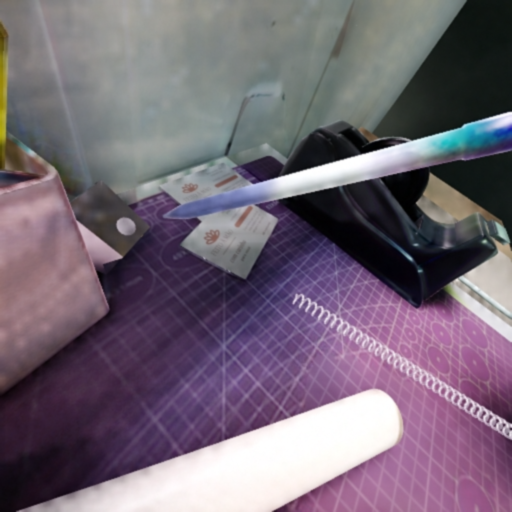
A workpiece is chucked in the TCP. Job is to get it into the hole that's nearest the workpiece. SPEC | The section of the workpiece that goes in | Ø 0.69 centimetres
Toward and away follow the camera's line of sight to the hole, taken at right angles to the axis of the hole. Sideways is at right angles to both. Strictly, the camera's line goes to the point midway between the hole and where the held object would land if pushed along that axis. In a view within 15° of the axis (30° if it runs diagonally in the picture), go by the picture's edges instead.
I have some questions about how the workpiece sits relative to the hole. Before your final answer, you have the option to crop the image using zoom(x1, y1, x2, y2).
zoom(80, 170, 220, 310)
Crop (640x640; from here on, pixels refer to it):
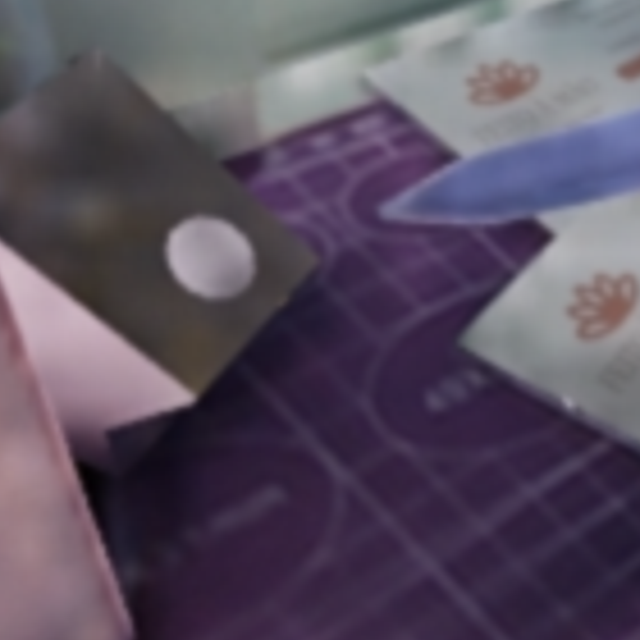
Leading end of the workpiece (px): (385,213)
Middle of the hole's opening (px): (212,258)
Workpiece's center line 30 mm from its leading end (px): (598,160)
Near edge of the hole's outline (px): (174,274)
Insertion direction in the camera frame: [-0.81, 0.15, 0.57]
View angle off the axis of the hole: 29°
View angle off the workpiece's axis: 39°
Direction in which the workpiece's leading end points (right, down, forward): [-0.86, 0.07, 0.51]
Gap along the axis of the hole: 34.9 mm
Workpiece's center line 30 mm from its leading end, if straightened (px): (578,128)
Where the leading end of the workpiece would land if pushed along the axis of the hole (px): (225,283)
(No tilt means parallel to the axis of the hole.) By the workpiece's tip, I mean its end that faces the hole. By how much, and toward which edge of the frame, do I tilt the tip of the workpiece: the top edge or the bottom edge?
6° toward the bottom edge
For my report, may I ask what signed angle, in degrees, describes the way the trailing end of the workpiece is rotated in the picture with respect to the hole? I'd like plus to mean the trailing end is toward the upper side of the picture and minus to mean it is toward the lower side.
-6°
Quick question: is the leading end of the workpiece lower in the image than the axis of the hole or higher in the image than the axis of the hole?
Lower
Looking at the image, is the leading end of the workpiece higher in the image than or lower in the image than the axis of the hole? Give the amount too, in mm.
Lower, 3.4 mm
